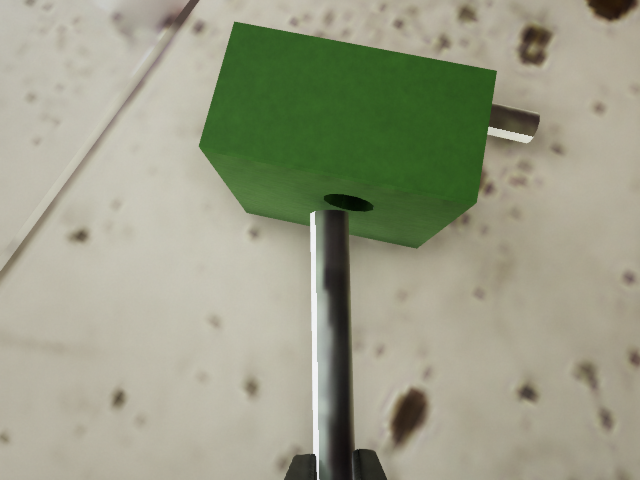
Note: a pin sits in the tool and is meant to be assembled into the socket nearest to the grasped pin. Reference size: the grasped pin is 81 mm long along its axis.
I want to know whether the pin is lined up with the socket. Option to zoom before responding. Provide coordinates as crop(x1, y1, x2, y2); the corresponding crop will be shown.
crop(230, 150, 400, 320)
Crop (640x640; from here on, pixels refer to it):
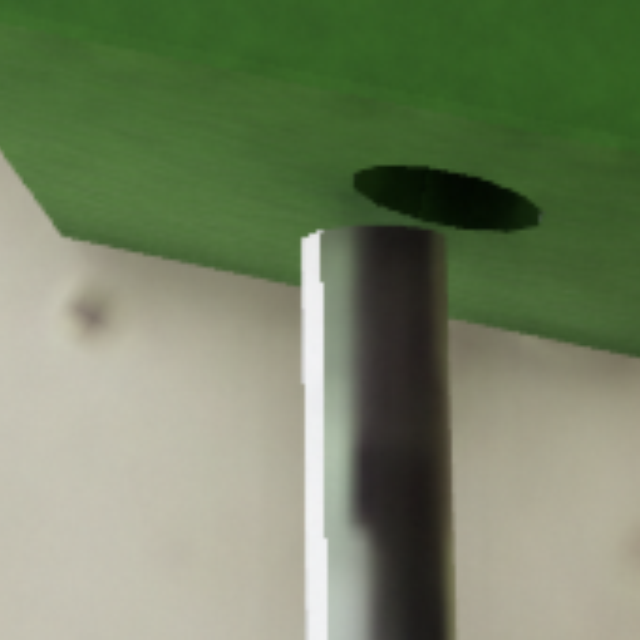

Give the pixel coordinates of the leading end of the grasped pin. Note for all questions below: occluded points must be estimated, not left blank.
x=374, y=241

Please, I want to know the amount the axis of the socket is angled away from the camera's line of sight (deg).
74°

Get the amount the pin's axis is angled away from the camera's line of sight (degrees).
77°

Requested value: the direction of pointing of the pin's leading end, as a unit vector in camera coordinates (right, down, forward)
[-0.02, -0.99, 0.17]

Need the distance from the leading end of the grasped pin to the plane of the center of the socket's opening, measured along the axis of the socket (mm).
2.3 mm

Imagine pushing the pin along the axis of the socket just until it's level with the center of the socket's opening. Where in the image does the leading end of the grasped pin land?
x=381, y=207

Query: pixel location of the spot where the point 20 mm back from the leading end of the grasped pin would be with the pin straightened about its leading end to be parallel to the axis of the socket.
x=305, y=555

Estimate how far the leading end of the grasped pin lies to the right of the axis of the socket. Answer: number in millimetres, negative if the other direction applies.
-3.8

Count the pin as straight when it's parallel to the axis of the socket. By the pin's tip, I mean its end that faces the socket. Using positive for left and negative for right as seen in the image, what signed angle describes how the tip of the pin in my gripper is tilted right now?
13°

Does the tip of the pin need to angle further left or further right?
Further right

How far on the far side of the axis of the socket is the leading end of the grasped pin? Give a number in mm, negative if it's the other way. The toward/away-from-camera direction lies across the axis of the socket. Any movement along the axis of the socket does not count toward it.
4.7

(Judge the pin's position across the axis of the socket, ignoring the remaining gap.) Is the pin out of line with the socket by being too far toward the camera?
No
